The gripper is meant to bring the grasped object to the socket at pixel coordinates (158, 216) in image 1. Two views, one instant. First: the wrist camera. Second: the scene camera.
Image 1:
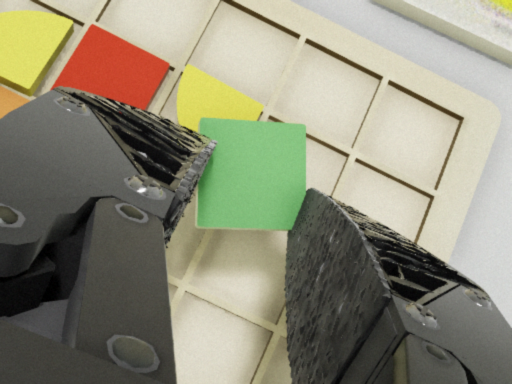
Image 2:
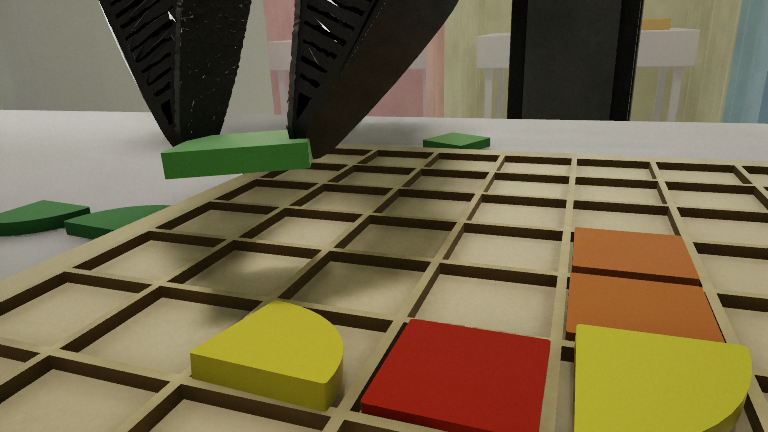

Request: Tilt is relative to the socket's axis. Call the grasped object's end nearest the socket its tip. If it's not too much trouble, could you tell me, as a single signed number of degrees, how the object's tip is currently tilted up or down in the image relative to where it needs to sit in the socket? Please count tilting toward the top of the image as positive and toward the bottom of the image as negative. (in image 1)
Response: +4°
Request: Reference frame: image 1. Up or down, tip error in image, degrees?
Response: Up 4°
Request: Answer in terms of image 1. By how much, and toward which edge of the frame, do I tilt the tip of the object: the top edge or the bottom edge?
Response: 4° toward the bottom edge
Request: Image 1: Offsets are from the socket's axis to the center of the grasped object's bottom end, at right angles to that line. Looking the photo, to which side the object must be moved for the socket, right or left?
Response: Left
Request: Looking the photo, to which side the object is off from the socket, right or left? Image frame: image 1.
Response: Right
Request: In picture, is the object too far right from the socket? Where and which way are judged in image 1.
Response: Yes
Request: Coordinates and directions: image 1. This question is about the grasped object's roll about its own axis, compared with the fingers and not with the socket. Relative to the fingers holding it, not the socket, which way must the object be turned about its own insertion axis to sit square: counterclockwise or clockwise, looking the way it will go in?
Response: Clockwise
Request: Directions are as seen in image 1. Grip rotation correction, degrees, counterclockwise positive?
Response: -23°
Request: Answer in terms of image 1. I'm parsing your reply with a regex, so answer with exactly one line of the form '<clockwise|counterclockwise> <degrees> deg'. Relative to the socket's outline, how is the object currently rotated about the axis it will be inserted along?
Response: counterclockwise 24 deg
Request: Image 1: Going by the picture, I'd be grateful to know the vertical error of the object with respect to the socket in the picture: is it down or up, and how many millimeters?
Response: Up, 4.8 mm
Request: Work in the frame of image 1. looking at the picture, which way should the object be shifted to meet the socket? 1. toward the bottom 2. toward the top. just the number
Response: 1
